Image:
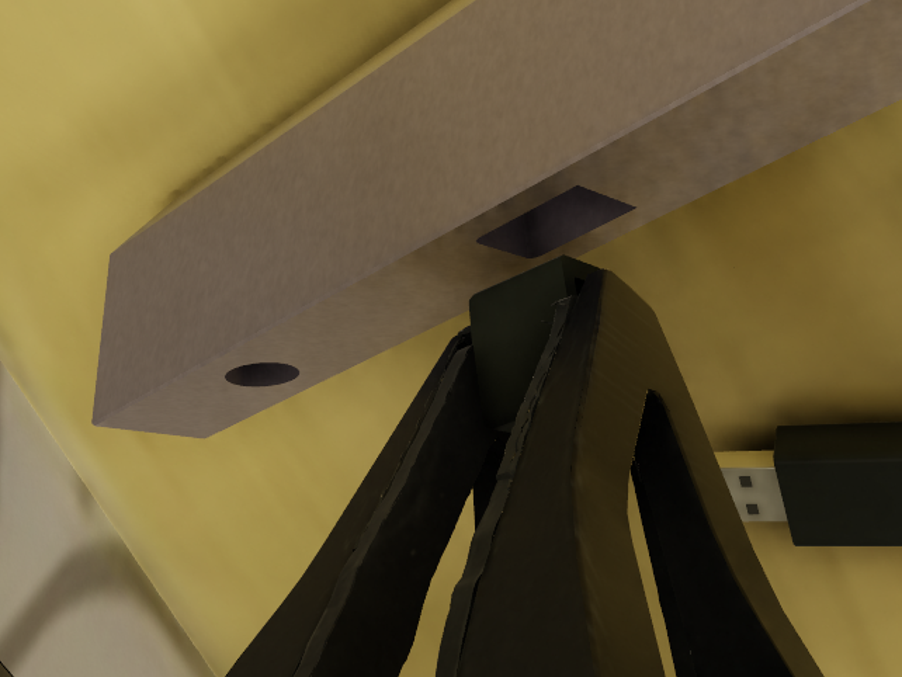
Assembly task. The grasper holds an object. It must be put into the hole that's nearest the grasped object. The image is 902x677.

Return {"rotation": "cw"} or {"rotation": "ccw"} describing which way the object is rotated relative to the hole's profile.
{"rotation": "cw"}

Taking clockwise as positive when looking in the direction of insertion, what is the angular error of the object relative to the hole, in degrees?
5°

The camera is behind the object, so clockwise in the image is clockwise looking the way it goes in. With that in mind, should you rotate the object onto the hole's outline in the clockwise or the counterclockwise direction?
Rotate it in the counterclockwise direction.

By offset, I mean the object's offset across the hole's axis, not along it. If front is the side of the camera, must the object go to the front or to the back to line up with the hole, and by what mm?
To the front, 10 mm.

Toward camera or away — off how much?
10 mm away from the camera.

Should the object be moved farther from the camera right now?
No

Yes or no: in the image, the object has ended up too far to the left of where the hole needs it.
Yes

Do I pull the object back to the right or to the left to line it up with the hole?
right

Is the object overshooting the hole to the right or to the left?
left
